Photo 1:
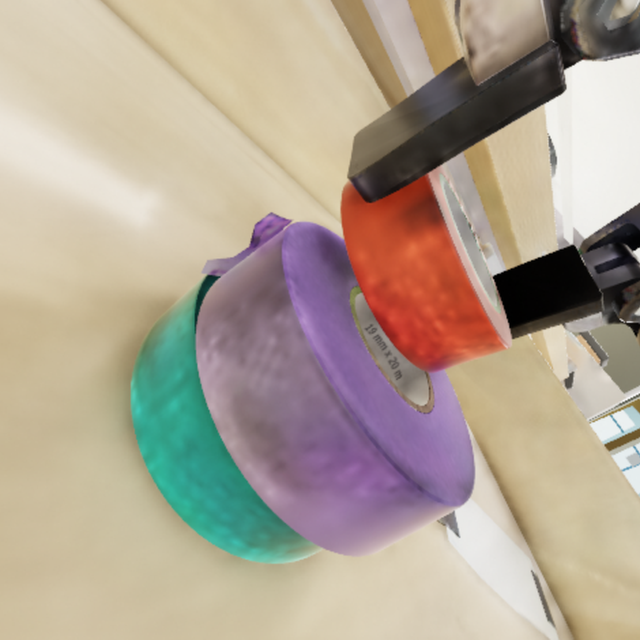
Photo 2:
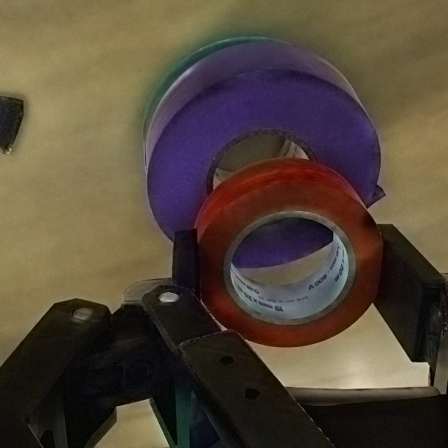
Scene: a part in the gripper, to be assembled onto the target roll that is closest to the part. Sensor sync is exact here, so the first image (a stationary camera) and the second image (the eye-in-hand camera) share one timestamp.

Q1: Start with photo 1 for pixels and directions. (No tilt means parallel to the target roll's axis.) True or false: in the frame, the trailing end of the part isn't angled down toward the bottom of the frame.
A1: False

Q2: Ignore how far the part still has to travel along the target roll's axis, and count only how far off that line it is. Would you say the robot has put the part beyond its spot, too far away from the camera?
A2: Yes

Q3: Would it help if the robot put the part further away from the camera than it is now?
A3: No

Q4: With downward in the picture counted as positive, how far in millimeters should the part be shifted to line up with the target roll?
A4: +13 mm

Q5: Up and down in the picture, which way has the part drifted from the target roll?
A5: Up

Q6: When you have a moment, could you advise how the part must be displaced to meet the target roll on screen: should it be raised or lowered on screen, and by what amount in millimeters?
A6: Lowered, 13 mm

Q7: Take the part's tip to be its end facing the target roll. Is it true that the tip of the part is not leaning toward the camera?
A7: Yes

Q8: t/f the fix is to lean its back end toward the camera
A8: false

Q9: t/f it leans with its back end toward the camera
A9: true
